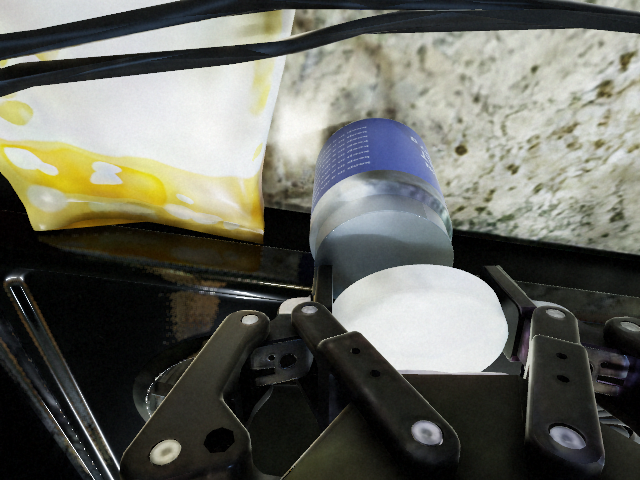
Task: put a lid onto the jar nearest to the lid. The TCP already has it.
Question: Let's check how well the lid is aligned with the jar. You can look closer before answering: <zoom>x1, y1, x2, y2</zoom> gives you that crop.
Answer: <zoom>200, 100, 550, 450</zoom>
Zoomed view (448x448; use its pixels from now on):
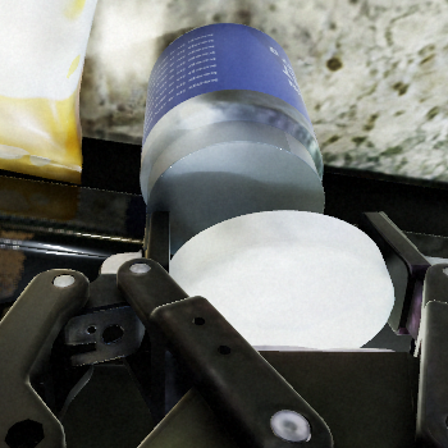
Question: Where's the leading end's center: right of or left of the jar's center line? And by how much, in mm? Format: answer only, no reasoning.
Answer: right, 7.6 mm
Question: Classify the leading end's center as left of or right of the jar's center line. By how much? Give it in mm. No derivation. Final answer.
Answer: right, 7.6 mm
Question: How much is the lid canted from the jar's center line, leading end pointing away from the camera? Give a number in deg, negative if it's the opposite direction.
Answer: -1
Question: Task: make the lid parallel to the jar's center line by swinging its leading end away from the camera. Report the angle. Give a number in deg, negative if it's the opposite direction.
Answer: 1
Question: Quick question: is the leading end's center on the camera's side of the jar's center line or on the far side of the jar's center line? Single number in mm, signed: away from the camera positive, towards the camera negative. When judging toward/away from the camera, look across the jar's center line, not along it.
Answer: 10.9
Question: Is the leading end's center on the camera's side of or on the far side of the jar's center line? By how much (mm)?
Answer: far side, 10.9 mm
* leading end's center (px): (270, 286)
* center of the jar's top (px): (234, 214)
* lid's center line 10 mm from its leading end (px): (276, 314)
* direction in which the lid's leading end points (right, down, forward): [0.03, -0.66, 0.75]
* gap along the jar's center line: 22.0 mm
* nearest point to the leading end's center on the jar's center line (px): (241, 266)
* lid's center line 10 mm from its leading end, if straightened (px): (276, 314)
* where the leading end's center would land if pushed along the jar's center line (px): (260, 233)
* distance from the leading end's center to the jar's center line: 13.3 mm
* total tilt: 1 deg
